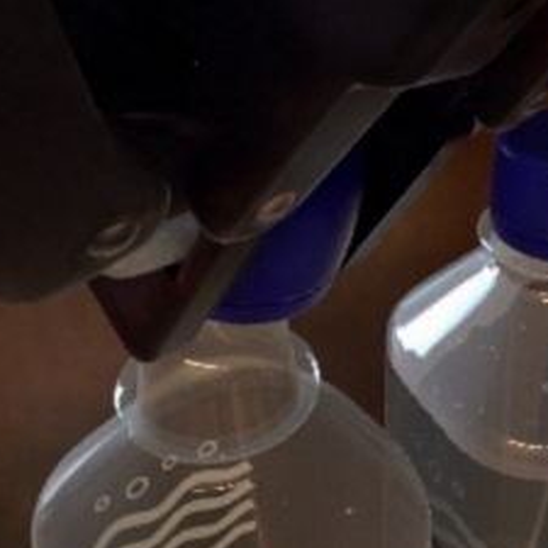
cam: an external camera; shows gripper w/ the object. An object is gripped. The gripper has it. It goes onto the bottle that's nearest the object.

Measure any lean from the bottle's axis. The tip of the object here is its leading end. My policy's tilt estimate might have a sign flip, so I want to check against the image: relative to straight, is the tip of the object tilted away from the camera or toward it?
The tip is tilted away from the camera.
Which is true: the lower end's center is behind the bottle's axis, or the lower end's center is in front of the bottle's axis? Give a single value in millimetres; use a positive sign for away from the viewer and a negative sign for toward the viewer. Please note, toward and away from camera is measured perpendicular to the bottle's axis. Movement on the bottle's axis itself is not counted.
-3.9
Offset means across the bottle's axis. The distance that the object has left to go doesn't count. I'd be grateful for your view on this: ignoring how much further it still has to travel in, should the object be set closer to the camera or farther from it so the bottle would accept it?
farther
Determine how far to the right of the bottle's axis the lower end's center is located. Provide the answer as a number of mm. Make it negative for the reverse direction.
4.9
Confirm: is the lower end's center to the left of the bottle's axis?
No
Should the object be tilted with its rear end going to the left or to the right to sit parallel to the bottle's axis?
Left
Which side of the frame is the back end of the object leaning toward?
Right
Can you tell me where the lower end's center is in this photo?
(238, 255)
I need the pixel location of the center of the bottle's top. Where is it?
(208, 291)
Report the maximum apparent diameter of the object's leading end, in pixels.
199 px
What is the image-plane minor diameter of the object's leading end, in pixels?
133 px
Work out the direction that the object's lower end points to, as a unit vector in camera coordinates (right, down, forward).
[-0.23, 0.78, 0.58]
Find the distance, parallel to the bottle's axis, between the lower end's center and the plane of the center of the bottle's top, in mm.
8.7 mm
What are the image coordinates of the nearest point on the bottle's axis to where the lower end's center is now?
(203, 244)
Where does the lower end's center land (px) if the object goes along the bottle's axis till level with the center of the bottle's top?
(242, 303)
